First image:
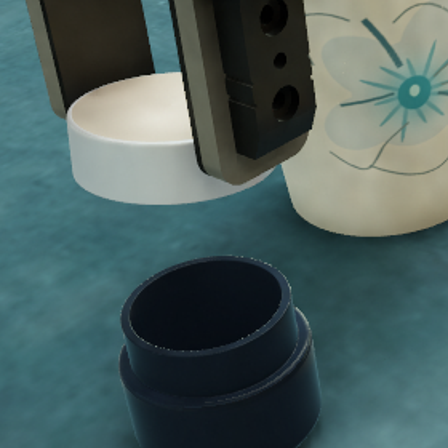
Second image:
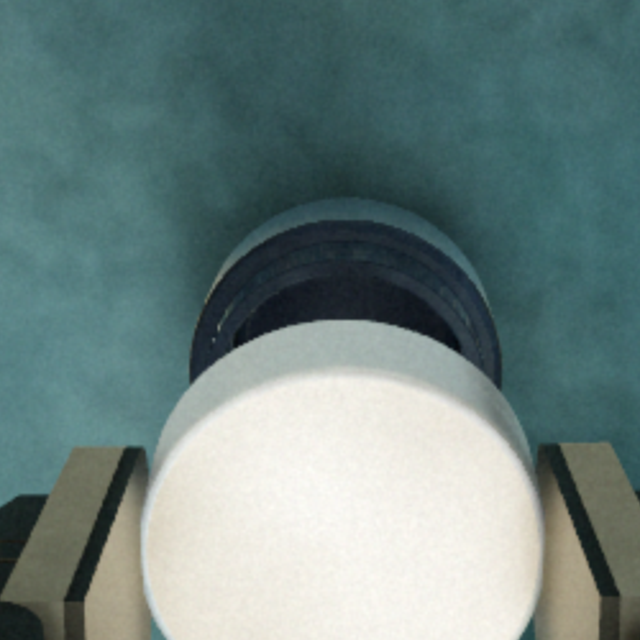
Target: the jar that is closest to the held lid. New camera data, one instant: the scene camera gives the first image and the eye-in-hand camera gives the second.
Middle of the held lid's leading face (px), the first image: (175, 163)
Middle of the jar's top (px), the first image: (205, 303)
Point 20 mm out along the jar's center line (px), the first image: (188, 222)
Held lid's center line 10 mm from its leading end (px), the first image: (171, 115)
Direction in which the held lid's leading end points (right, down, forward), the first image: [0.04, 0.90, 0.43]
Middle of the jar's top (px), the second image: (344, 399)
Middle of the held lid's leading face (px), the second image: (343, 496)
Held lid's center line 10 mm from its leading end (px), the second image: (343, 546)
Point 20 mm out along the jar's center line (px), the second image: (341, 451)
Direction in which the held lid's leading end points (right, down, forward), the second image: [-0.01, -0.33, 0.94]
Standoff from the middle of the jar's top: 33 mm
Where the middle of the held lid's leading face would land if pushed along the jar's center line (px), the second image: (347, 401)
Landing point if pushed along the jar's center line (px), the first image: (205, 302)

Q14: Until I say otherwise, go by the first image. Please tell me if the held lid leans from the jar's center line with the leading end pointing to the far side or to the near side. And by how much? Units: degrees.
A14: 6° to the near side

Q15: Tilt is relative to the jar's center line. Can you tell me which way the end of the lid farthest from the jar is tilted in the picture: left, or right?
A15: Right

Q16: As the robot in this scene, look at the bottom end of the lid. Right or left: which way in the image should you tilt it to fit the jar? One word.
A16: right
